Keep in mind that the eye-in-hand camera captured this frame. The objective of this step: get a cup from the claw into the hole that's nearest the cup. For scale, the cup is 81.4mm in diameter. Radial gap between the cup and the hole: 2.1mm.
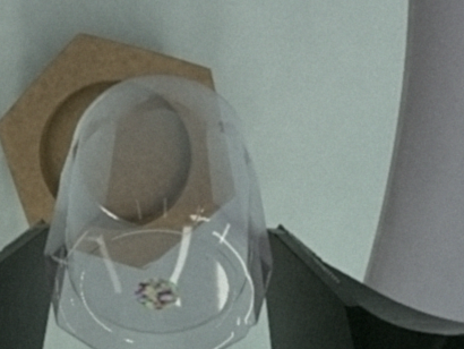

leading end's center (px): x=160, y=159
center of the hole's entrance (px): x=113, y=158
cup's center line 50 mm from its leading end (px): x=158, y=220
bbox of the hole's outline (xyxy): [38, 80, 191, 229]
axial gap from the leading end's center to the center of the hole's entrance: 34.6 mm
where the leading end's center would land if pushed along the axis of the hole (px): x=163, y=144
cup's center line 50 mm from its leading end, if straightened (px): x=155, y=192

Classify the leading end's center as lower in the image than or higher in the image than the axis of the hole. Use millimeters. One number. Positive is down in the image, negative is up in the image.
-7.9

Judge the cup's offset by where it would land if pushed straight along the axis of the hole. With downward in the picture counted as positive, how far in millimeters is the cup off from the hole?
-7.9 mm

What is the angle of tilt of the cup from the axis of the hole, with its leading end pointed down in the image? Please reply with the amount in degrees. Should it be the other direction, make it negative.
-13

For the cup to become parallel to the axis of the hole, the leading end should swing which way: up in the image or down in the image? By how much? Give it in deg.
down, 13 degrees

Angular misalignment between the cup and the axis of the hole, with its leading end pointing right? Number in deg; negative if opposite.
-1

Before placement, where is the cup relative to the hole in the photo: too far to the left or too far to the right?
It's too far to the right.

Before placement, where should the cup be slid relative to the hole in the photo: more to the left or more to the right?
It should be slid more to the left.
